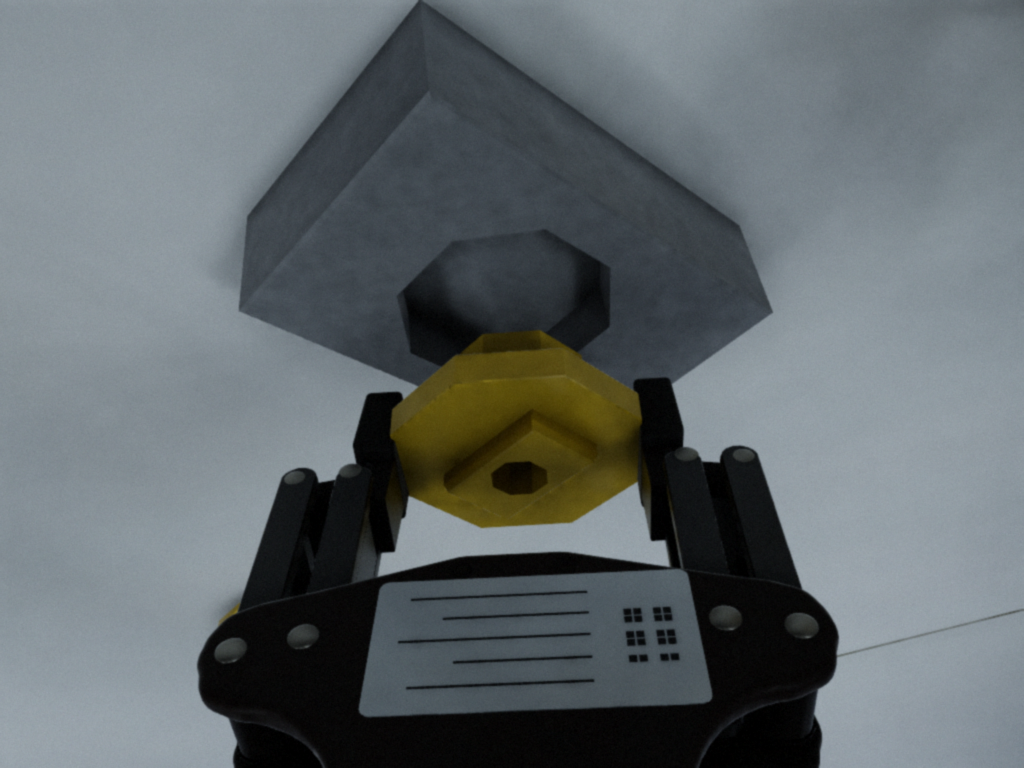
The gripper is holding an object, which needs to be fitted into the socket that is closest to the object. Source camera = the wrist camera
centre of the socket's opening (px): x=507, y=311
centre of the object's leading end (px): x=516, y=377
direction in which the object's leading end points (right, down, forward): [-0.02, -0.75, 0.66]
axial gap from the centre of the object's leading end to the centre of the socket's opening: 17 mm
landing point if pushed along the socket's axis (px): x=507, y=319

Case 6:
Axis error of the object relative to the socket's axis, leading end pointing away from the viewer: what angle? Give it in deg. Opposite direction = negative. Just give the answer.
+4

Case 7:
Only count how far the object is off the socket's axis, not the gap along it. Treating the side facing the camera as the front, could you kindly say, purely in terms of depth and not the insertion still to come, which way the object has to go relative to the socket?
Toward the front

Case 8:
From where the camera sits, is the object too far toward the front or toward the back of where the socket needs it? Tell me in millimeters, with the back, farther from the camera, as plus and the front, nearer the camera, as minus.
+3 mm

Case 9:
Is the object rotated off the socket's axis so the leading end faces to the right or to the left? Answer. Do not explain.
right
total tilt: 6 deg
